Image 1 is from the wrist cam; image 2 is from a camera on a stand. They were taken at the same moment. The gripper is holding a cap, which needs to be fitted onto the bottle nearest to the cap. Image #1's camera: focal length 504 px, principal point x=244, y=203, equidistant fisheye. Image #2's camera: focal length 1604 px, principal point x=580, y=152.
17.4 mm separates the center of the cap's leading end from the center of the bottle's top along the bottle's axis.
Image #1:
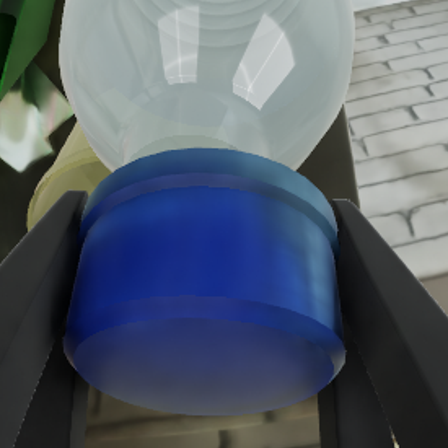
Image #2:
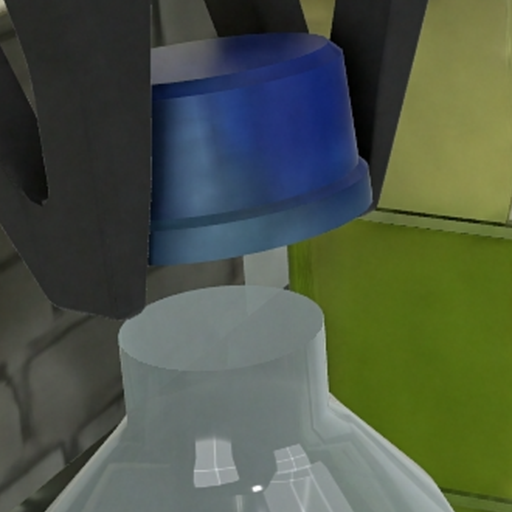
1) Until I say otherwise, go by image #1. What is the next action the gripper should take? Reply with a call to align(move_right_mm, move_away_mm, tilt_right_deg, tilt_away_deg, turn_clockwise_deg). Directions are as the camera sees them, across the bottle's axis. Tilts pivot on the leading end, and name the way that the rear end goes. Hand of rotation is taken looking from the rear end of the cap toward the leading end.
align(-3.1, 6.9, 0, -8, 0)
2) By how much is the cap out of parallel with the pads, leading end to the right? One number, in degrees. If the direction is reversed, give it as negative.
1.4
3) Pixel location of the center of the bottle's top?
x=191, y=197
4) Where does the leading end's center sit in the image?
x=208, y=242
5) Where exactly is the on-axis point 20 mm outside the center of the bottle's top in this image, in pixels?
x=184, y=287
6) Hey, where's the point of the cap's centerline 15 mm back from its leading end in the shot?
x=204, y=340
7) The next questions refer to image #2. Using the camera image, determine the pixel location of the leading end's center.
x=227, y=218
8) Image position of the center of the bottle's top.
x=222, y=325
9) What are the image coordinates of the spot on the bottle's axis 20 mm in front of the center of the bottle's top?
x=209, y=179
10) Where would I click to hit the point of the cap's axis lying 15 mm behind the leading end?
x=207, y=99
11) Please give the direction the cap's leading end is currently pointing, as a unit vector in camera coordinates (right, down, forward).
[0.11, 0.97, 0.23]
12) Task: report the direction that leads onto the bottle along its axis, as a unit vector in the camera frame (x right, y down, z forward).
[0.00, 0.95, 0.32]
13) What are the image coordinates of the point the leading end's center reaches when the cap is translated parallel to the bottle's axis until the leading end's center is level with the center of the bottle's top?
x=238, y=348
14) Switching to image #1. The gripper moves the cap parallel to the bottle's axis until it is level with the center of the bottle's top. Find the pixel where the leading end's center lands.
x=212, y=167
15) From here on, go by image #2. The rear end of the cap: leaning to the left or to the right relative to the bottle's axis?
left
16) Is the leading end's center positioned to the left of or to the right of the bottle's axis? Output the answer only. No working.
right
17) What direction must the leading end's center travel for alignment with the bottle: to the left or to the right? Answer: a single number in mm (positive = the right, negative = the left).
-1.8
